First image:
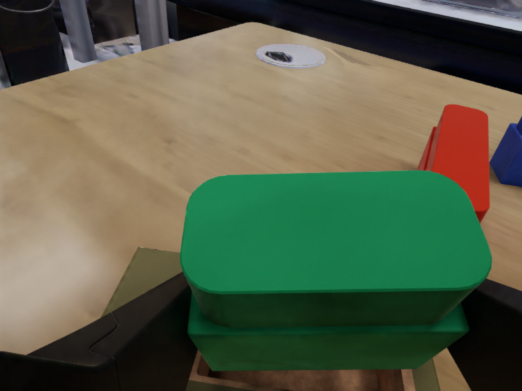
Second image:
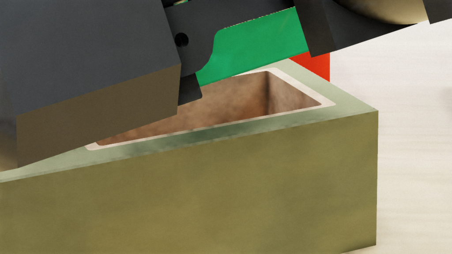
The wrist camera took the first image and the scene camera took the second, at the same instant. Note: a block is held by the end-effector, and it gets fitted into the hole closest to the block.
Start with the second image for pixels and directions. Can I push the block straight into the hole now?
Not yet. Tilt the block's rear end 3° left and 16° away from the camera, pivoting on its leading end. Roll it 8° clockwise, as seen from its rear end. Then push it straight in.

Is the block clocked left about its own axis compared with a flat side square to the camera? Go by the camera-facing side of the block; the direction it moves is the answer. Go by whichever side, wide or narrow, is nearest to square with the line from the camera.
no

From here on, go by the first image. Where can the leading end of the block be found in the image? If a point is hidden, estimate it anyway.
(310, 318)

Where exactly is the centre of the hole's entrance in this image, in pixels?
(302, 339)

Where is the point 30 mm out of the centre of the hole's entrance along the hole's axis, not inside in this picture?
(314, 287)

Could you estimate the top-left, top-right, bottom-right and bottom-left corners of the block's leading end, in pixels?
(217, 275), (397, 272), (419, 369), (210, 371)

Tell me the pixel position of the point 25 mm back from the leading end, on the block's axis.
(316, 288)

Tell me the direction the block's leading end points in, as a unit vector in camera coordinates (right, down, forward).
[0.04, 0.59, 0.81]

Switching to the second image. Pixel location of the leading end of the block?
(192, 53)

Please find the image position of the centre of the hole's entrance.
(190, 105)

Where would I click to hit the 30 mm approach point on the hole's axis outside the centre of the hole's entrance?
(186, 5)

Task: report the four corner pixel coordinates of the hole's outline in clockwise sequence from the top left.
(59, 106), (267, 70), (323, 104), (99, 146)

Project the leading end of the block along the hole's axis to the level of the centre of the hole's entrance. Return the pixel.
(194, 106)

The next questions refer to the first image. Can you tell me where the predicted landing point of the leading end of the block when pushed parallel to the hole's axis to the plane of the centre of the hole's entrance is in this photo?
(303, 344)

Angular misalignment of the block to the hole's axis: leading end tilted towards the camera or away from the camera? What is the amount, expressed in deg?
16° away

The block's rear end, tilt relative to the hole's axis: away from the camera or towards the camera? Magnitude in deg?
16° towards
